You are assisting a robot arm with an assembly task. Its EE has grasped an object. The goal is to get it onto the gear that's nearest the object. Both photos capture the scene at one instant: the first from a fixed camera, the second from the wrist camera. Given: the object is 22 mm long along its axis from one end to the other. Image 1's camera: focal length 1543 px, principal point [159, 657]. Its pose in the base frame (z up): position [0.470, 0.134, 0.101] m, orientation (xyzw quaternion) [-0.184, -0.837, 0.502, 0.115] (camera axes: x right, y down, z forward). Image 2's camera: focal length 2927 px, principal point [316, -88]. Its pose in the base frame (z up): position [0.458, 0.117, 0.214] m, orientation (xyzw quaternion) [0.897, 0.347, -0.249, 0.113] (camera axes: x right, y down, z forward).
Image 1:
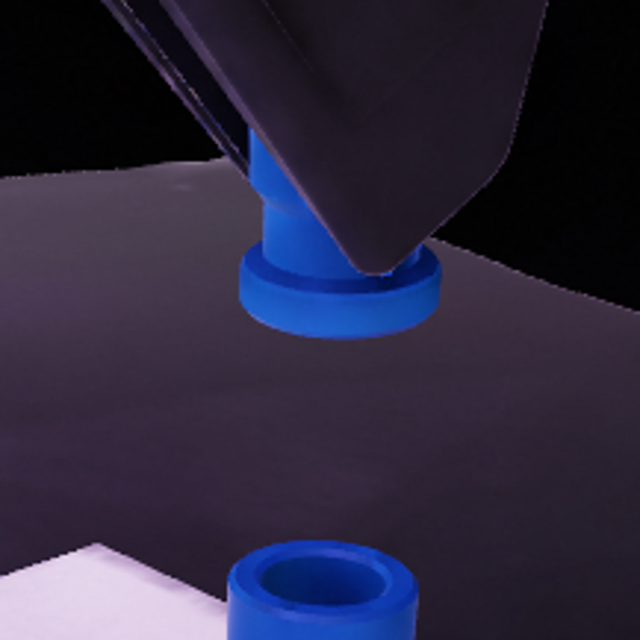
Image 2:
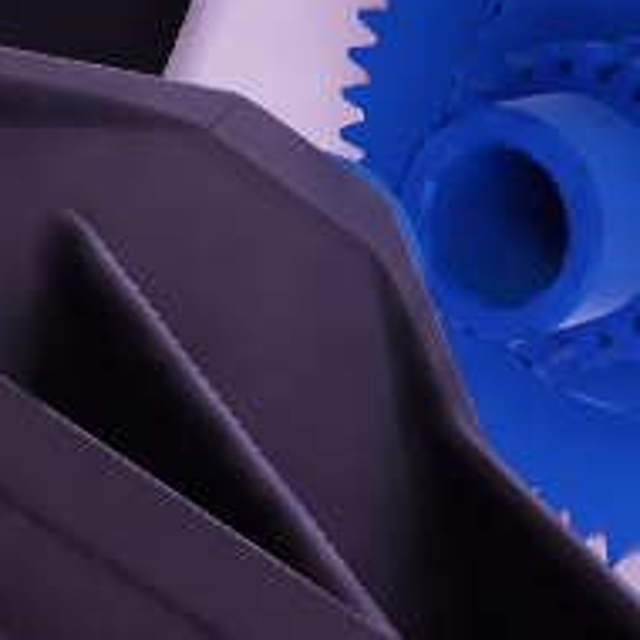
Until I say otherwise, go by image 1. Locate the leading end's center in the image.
[338, 302]
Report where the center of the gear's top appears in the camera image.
[323, 576]
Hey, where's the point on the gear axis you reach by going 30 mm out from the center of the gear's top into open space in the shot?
[347, 194]
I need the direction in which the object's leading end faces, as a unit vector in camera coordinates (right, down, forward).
[0.02, 0.83, 0.56]
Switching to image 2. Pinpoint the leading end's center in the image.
[312, 273]
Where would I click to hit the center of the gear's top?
[493, 224]
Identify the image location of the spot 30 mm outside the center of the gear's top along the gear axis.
[237, 289]
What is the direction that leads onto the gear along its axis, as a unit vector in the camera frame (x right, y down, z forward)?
[0.53, -0.03, 0.85]
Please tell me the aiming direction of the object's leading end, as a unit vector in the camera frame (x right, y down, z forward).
[0.43, -0.01, 0.90]
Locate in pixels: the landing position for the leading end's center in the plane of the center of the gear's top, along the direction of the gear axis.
[494, 226]
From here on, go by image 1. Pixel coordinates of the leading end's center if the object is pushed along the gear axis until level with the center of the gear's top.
[321, 576]
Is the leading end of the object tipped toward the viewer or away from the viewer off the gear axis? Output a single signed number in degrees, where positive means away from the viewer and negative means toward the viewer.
6
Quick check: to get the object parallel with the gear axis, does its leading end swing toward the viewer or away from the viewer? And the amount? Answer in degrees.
Toward, 6°
